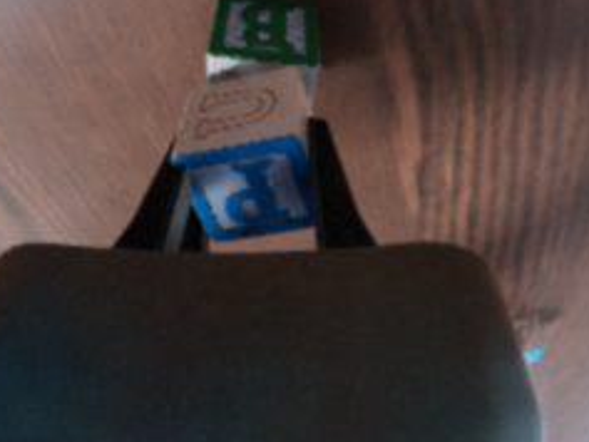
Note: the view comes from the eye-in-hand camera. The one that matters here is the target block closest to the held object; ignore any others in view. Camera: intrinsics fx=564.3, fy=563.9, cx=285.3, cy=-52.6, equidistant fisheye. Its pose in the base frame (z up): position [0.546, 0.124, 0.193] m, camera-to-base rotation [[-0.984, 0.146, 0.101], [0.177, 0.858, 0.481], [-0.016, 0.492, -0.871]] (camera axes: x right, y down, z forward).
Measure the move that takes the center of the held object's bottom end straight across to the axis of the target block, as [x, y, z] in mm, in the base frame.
[-0.6, -3.0, 0.0]
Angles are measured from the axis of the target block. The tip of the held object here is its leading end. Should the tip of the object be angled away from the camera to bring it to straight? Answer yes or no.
no
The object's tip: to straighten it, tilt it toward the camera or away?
Toward, by 10°.
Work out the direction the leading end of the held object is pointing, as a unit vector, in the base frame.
[0.04, 0.18, -0.98]
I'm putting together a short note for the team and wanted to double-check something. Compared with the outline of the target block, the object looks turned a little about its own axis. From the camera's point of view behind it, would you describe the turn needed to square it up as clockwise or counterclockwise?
Clockwise
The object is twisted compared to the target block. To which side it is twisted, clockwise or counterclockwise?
Counterclockwise
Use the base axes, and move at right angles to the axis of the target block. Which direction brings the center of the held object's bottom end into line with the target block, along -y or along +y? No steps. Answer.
-y
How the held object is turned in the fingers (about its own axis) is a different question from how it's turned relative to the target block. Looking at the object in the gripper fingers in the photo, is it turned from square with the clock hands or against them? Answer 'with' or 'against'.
against
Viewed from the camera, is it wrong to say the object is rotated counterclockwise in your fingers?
No
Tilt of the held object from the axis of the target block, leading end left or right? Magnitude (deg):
right, 1 degree
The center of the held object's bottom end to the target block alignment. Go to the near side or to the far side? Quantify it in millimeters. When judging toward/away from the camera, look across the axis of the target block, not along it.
near side, 3.0 mm
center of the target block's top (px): [259, 99]
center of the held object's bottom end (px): [258, 120]
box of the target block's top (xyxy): [204, 53, 320, 139]
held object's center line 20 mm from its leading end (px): [253, 167]
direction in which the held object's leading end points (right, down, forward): [0.01, -0.33, 0.94]
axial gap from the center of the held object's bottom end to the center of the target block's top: 5.1 mm
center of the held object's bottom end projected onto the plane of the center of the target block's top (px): [259, 107]
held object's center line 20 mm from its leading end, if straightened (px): [253, 176]
